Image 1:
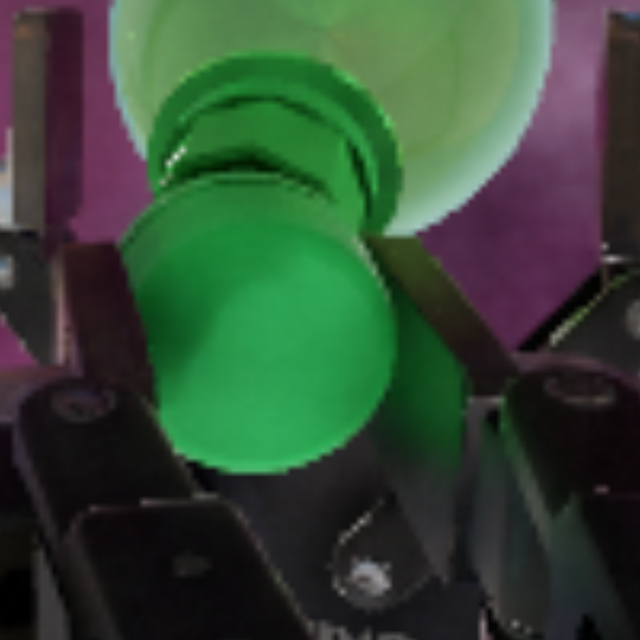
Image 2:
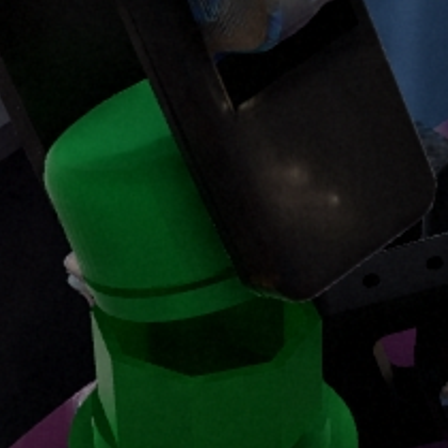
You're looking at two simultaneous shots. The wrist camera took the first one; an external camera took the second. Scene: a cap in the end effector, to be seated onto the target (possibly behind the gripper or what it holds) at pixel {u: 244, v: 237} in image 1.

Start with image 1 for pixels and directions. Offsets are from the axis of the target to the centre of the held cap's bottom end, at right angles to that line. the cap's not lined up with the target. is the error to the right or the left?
to the right
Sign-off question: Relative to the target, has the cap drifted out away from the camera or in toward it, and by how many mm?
Out away from the camera, 3 mm
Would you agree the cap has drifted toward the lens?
No
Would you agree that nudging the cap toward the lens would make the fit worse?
No
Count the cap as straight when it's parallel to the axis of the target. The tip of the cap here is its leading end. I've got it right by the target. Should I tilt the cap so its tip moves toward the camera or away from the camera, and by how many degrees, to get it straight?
Tip toward the camera, 13°
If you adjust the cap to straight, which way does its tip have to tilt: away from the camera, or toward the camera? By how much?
Toward the camera, 13 degrees
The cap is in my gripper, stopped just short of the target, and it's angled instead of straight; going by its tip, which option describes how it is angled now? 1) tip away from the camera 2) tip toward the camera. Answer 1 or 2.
1
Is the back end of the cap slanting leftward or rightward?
It slants rightward.
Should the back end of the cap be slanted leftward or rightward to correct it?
It should be slanted leftward.
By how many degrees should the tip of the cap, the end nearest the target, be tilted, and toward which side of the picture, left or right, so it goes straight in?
17° to the right
